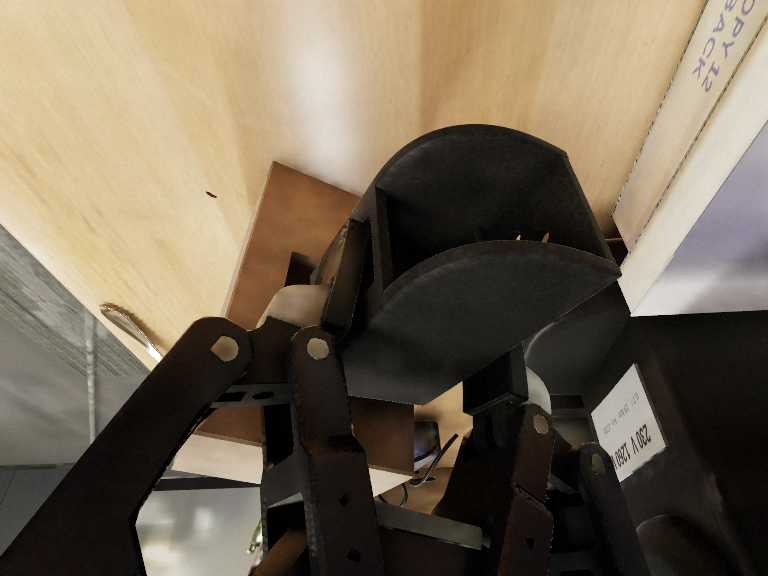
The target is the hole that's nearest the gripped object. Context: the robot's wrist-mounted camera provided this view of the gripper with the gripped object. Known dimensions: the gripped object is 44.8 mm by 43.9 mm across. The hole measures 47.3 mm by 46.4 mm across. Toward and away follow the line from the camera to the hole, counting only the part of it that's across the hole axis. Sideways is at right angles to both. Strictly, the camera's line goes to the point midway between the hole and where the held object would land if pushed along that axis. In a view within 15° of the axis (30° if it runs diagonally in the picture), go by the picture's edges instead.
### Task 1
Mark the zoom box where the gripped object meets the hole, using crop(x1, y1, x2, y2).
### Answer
crop(160, 40, 630, 510)
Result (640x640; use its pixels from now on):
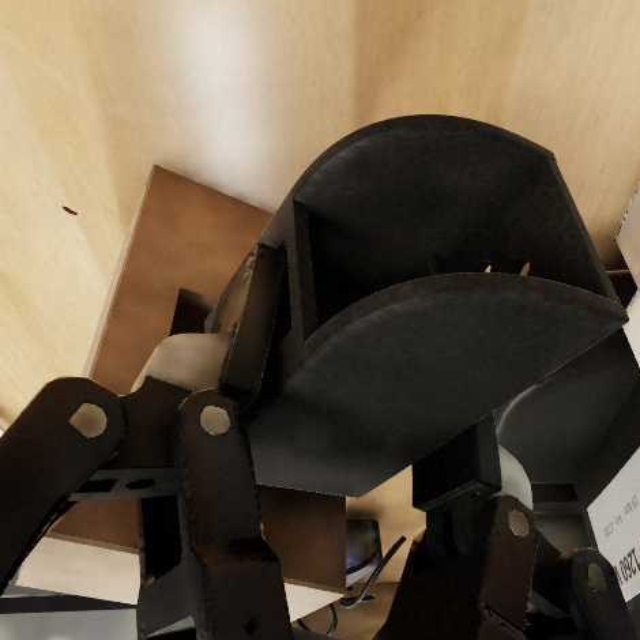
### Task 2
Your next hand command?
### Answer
Roll the gripped object 6° clockwise, as seen from its rear end. Shift the gripped object 12.7 mm to the left and 7.0 mm away from the viewer. Then slide it straight in.
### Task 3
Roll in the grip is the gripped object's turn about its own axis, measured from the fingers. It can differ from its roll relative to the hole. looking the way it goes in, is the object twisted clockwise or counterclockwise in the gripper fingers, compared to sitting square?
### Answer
counterclockwise
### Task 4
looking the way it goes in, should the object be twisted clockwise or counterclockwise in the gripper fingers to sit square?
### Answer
clockwise
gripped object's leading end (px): (280, 407)
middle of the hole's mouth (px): (245, 376)
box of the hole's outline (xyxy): [148, 286, 320, 473]
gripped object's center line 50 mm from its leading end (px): (390, 296)
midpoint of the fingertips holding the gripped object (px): (354, 309)
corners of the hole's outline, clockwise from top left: (179, 286), (320, 336), (317, 473), (148, 428)
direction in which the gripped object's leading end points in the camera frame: [-0.48, 0.53, 0.70]
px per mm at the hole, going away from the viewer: 2.8
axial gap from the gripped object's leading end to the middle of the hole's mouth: 8.3 mm
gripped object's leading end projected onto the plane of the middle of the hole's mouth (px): (267, 421)
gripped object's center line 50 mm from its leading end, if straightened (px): (386, 295)
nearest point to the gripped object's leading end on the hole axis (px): (257, 361)
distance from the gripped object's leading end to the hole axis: 14.5 mm
